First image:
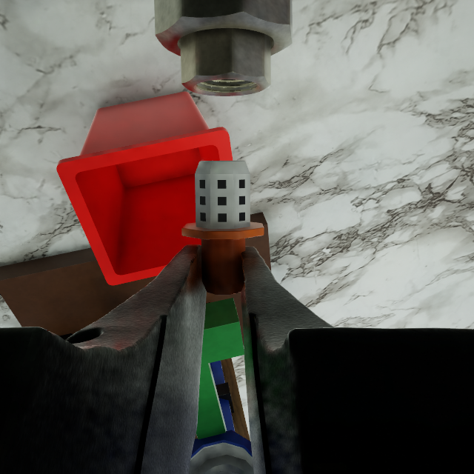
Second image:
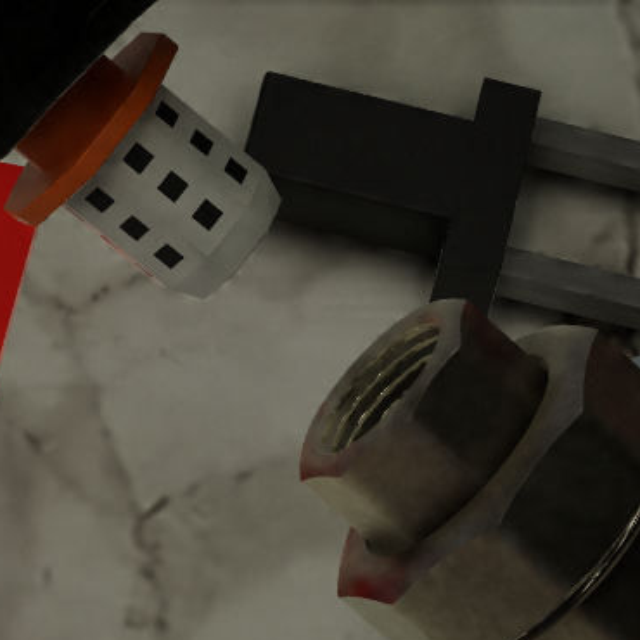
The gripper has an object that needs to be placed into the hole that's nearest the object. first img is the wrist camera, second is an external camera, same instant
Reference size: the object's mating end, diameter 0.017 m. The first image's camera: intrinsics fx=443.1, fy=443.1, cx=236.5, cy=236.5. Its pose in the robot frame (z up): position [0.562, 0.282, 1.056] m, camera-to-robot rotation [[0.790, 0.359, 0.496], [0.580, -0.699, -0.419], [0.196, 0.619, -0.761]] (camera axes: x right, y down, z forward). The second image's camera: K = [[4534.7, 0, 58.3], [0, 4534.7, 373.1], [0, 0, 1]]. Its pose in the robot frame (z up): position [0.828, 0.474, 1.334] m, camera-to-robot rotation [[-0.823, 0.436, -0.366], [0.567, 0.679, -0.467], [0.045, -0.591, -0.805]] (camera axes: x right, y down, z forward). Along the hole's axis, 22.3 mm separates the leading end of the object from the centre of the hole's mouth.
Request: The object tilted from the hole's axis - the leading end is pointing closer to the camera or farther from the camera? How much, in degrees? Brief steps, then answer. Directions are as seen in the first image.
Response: If it were straight, the object would be seen about 86° from end-on
It's seen about 89° from end-on
Its rear end leans 89 - 86 = 3° farther from the camera, so its leading end points closer to the camera
So: Closer, 3°
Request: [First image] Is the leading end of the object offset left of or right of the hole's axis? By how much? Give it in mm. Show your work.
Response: Leading end at (222, 160), hole at (226, 87)
Gap along the axis ≈ 22.3 mm
Pushed straight in, it lands at (221, 87)
Its miss has a component of 5.4 px left
Scale that way ≈ 3.24 px/mm
Offset = 5.4 / 3.24 = 1.7 mm
So: Left, 1.7 mm
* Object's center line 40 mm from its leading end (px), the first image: (224, 284)
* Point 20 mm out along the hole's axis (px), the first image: (227, 153)
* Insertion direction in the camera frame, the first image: [-0.02, -0.99, -0.10]
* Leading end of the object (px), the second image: (237, 249)
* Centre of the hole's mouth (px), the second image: (376, 384)
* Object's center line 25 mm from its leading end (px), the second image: (67, 109)
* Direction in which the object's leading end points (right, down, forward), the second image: [0.76, 0.61, 0.21]
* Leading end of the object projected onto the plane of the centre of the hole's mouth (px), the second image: (380, 374)
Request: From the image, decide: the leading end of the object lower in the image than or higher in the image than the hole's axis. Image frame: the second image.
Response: Higher
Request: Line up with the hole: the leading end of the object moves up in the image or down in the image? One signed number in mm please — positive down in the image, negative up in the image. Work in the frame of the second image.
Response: 1.2
